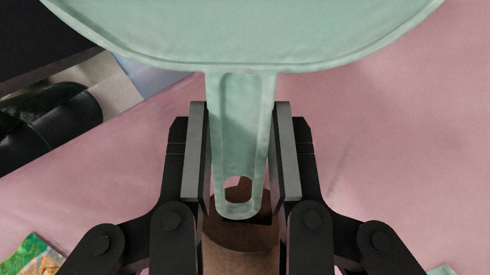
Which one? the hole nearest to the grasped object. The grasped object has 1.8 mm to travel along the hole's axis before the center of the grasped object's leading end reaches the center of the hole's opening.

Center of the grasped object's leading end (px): [237, 214]
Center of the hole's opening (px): [246, 214]
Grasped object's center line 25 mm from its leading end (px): [238, 179]
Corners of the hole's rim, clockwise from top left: [222, 203], [272, 208], [272, 225], [218, 220]
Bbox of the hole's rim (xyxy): [218, 203, 272, 225]
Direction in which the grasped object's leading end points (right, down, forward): [-0.03, 0.77, 0.63]
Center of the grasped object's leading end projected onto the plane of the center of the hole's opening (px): [237, 216]

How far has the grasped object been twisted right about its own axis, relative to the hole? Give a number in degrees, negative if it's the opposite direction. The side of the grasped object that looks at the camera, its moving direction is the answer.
8.5

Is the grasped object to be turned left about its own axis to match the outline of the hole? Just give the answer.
Yes

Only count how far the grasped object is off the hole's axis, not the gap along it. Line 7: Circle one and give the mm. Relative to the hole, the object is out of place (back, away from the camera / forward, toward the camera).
Forward, toward the camera, 2.1 mm

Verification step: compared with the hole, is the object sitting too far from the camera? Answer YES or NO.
NO

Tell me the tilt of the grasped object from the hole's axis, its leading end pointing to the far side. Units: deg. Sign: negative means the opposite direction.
10.1

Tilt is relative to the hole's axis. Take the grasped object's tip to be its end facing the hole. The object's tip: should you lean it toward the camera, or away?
toward
